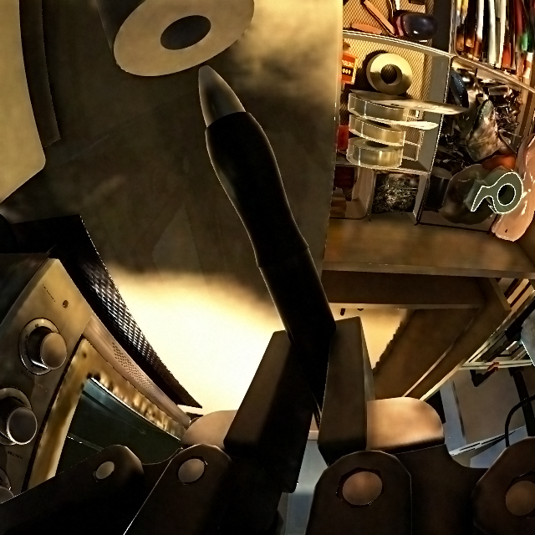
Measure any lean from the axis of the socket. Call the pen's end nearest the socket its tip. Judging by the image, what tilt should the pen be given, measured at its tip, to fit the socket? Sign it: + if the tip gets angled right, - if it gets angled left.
-2°
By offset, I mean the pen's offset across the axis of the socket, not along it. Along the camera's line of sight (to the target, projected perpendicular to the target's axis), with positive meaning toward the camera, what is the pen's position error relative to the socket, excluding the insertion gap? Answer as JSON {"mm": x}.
{"mm": 2.2}
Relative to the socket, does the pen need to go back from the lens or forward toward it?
Back from the lens, 2.2 mm.
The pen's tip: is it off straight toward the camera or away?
Away, by 3°.
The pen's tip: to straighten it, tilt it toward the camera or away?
Toward, by 3°.
